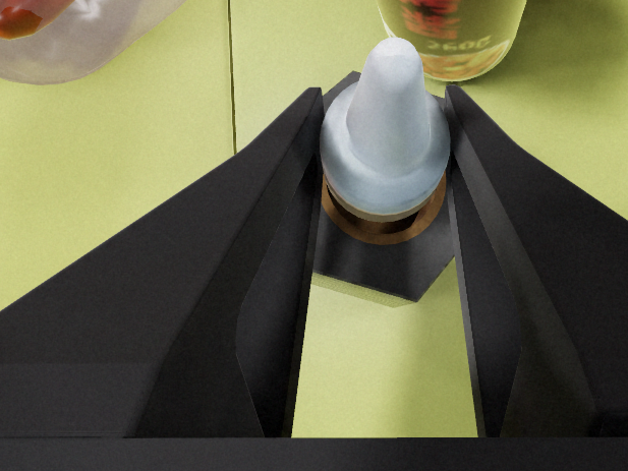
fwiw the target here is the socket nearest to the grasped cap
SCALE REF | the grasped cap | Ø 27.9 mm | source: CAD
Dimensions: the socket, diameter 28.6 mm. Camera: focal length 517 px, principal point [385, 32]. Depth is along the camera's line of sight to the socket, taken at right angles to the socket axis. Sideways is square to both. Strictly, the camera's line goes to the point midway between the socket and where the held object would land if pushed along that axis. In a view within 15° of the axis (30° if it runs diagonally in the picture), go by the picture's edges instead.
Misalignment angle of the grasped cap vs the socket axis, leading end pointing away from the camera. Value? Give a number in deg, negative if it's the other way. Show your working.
Leading end at [382, 160]
50 mm back along its center line: [394, 81]
If it were straight, that would be at [437, 67]
The difference has a component of 32.4 px nearer to the camera
At about 5.78 px/mm, that's 32.4 / 5.78 = 5.6 mm
Its back end leans asin(5.6 / 50) = 6° that way, so its leading end points further from the camera
Answer: 6
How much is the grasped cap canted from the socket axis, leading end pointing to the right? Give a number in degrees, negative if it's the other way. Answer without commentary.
5
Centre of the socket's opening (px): [382, 174]
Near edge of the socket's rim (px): [351, 224]
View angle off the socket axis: 18°
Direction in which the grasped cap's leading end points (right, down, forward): [-0.04, 0.46, 0.89]
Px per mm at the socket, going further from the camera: 3.9
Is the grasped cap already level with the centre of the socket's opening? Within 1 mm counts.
No
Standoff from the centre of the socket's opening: 10.7 mm
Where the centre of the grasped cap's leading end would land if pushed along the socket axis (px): [375, 172]
